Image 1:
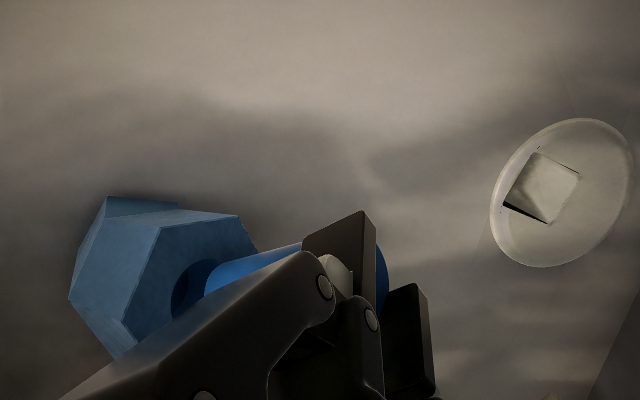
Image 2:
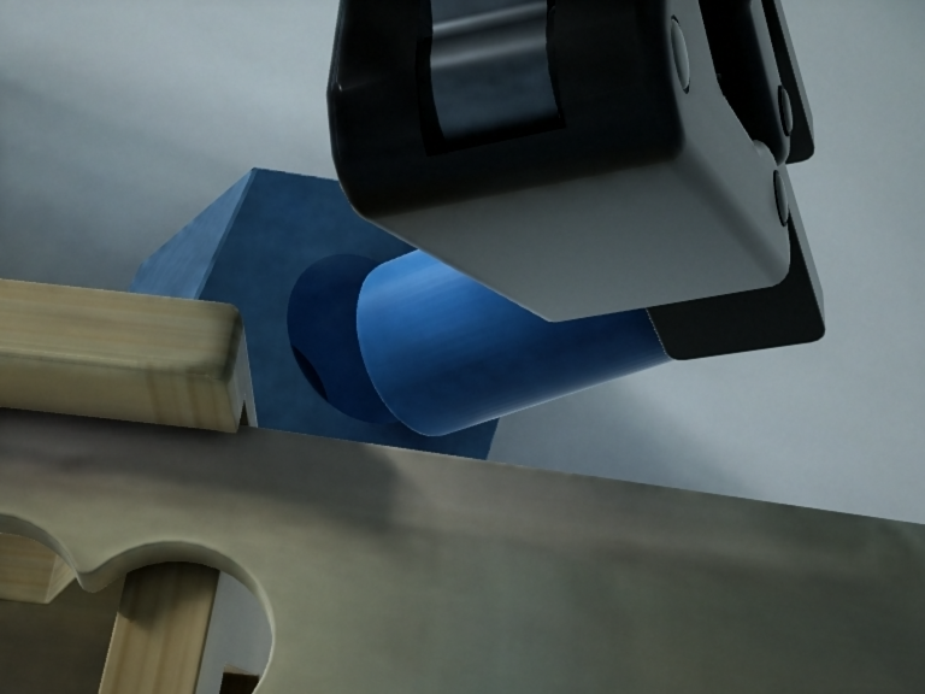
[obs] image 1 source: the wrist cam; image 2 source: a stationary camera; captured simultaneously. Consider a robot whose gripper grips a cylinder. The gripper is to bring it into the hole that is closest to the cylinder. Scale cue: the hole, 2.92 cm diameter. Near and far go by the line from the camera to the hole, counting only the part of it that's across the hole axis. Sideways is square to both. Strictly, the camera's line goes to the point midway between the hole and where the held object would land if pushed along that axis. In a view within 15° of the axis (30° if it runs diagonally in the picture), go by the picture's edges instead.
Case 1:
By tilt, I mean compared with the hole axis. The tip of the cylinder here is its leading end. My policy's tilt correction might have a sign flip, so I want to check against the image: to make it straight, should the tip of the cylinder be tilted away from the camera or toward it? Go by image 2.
The tip should be tilted away from the camera.
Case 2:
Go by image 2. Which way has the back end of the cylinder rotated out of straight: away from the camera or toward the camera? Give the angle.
Away from the camera, 16°
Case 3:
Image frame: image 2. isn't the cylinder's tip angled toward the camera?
yes
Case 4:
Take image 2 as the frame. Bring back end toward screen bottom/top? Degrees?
Toward screen top, 10°
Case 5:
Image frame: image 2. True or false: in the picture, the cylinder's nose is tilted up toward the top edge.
True
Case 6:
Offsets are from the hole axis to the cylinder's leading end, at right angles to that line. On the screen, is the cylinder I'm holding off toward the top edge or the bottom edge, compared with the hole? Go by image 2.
bottom
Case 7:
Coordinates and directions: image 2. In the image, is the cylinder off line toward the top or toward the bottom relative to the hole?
Toward the bottom
